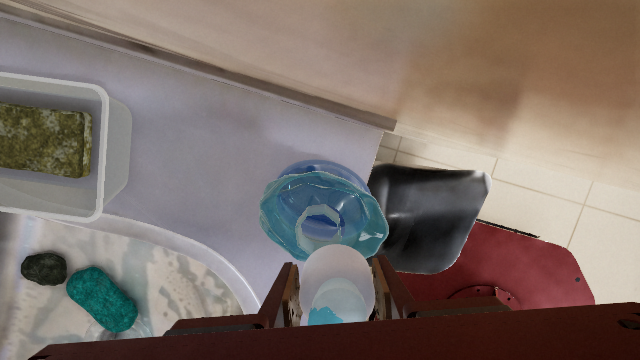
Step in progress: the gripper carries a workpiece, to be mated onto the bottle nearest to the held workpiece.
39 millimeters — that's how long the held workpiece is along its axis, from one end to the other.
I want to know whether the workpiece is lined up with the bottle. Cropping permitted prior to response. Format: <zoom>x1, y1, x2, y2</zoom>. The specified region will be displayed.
<zoom>220, 160, 410, 350</zoom>
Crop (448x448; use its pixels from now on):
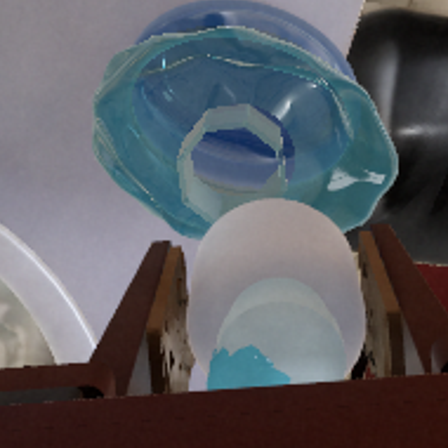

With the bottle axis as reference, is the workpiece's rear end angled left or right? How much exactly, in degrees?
0 degrees

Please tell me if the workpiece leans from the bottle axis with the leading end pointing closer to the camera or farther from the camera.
Closer

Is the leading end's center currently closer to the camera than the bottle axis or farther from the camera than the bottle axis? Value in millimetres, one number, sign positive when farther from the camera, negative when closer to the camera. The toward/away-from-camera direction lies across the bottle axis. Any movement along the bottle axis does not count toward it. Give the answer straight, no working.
10

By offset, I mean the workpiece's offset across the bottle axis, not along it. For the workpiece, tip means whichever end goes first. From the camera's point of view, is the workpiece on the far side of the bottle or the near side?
The far side

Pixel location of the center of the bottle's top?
(231, 175)

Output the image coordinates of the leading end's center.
(274, 276)

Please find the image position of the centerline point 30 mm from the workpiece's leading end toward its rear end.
(277, 351)

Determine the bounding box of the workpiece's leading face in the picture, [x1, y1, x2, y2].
[193, 199, 355, 352]

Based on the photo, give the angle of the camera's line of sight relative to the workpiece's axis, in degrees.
23 degrees

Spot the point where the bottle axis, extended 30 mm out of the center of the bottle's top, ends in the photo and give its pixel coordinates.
(226, 216)

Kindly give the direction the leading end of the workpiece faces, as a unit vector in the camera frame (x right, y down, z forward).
[0.02, -0.17, 0.99]

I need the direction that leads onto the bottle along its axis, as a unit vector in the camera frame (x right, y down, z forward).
[0.03, -0.14, 0.99]

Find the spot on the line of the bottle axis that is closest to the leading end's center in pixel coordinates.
(225, 224)

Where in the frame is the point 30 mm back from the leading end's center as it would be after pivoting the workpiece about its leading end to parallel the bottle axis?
(276, 346)

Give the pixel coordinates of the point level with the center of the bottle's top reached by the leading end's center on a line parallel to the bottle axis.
(272, 219)
